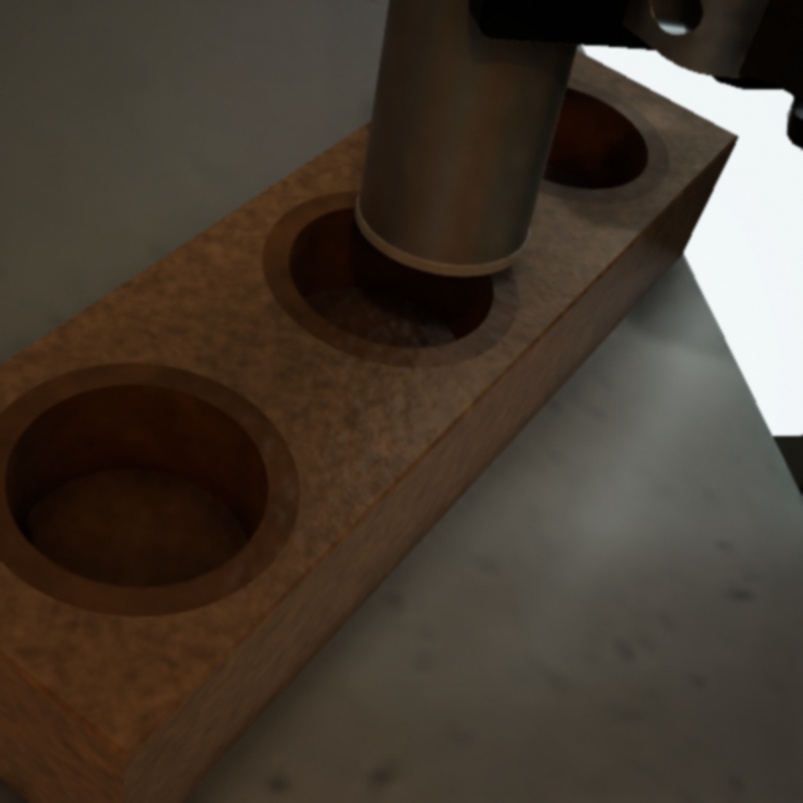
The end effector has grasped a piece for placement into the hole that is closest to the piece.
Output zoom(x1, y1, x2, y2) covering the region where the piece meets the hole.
zoom(280, 10, 730, 460)
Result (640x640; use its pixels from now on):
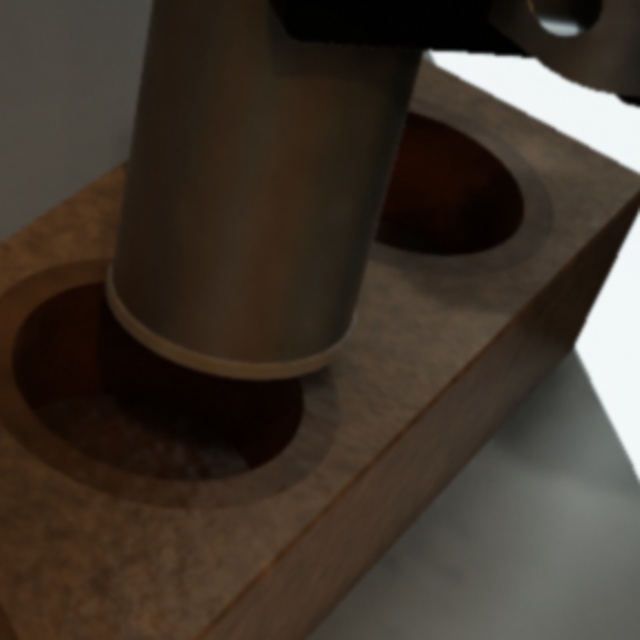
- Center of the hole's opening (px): (159,375)
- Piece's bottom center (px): (229,305)
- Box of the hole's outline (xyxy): [12, 280, 303, 481]
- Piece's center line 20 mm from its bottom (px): (258,171)
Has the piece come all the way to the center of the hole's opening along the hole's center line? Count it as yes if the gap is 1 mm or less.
No
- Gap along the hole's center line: 7.1 mm
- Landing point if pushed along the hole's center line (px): (218,346)
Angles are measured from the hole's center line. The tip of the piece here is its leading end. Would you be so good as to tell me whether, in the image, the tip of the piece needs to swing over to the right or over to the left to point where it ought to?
It needs to swing 4° over to the left.
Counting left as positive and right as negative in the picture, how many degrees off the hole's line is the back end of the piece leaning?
4°
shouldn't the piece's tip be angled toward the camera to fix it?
no
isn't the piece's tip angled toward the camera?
yes
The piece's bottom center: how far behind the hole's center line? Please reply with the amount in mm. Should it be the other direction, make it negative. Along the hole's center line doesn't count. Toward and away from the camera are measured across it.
9.2
